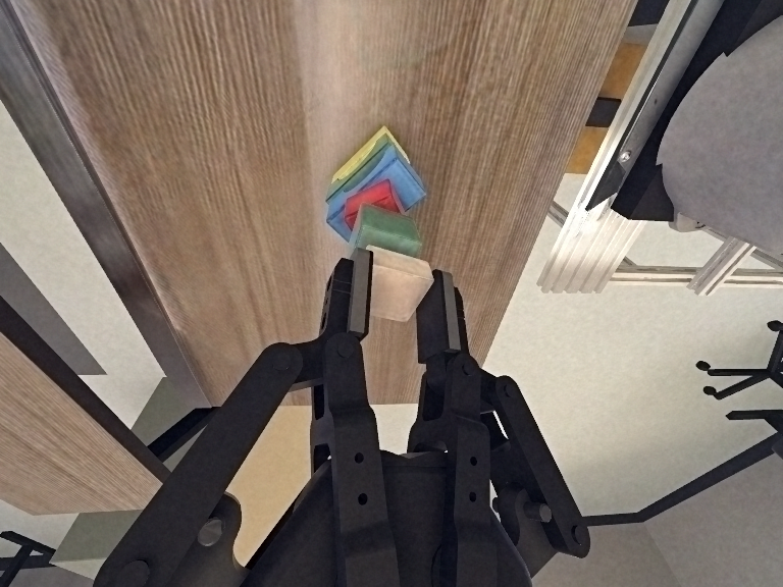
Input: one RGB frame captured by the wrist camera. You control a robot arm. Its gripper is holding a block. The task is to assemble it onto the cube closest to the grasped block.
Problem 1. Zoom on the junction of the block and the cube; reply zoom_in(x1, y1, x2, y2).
zoom_in(280, 190, 440, 350)
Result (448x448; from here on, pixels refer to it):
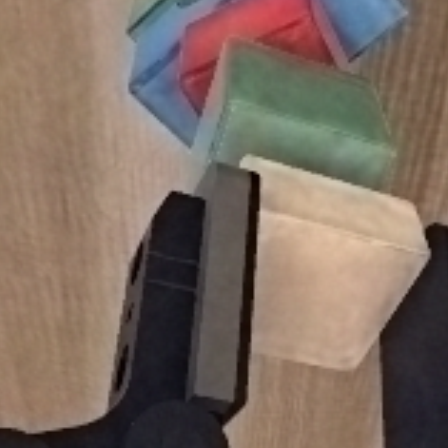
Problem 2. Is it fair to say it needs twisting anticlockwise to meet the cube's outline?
Yes
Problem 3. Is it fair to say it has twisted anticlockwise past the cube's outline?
No
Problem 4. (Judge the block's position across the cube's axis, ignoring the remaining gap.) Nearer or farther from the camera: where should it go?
nearer
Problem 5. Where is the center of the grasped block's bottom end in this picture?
(297, 241)
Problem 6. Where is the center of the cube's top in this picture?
(287, 198)
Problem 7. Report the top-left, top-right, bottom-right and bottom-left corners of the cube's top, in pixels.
(226, 98), (402, 149), (338, 283), (179, 245)
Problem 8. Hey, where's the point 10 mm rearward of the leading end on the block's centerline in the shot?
(303, 280)
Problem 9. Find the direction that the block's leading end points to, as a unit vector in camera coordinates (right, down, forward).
[-0.12, -0.68, 0.72]
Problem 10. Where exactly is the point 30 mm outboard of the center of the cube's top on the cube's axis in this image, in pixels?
(298, 310)
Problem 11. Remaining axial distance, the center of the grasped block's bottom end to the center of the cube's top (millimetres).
5.1 mm
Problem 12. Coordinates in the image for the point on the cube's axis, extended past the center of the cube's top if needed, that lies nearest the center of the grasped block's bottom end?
(289, 215)
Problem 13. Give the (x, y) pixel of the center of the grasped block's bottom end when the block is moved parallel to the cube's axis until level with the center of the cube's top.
(295, 224)
